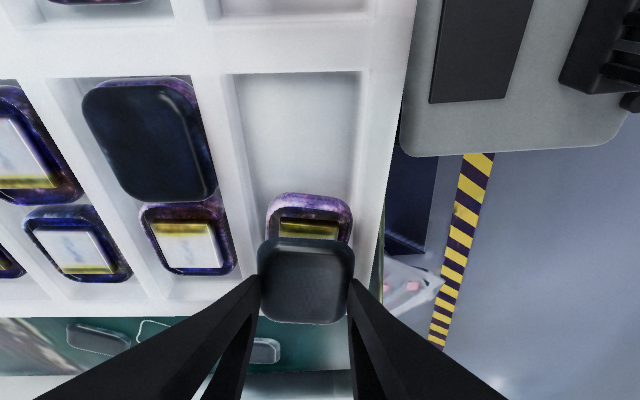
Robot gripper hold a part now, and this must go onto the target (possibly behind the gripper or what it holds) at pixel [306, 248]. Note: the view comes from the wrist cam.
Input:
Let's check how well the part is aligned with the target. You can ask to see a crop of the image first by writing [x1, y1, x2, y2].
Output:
[230, 170, 380, 320]
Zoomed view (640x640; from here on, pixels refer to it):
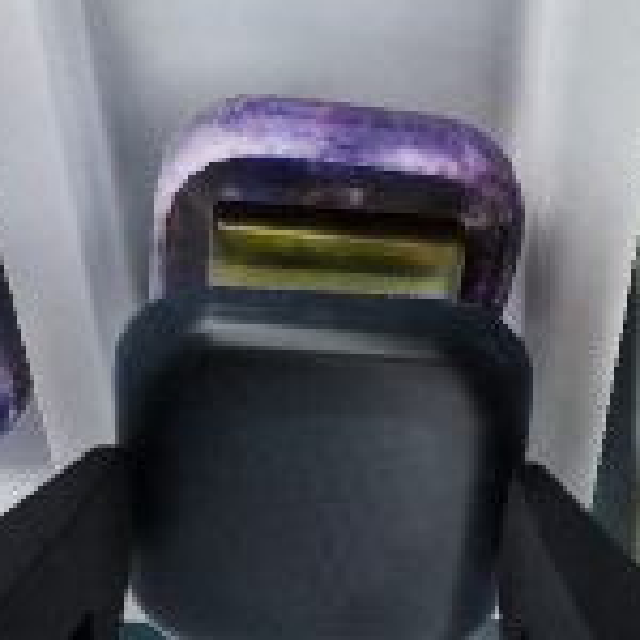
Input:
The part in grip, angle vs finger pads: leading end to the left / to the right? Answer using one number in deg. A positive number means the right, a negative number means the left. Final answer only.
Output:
0
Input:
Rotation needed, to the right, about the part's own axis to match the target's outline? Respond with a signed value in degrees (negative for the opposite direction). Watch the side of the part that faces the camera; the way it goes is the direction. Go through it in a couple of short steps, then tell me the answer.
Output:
Across its leading end, its midline runs from (118, 472) to (519, 492)
Matched to the target, that would run from (118, 465) to (518, 499)
So it's rolled about 3° to the left
=> +3
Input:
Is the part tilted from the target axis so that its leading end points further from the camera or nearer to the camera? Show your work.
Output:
If it were straight, the part would be seen about 52° from end-on
It's seen about 46° from end-on
Its back end leans 52 - 46 = 6° nearer to the camera, so its leading end points further from the camera
=> Further
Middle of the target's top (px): (328, 335)
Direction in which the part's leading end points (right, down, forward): [0.01, -0.50, 0.87]
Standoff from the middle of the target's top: 19.4 mm
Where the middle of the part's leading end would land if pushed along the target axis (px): (329, 336)
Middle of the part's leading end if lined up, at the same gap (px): (318, 481)
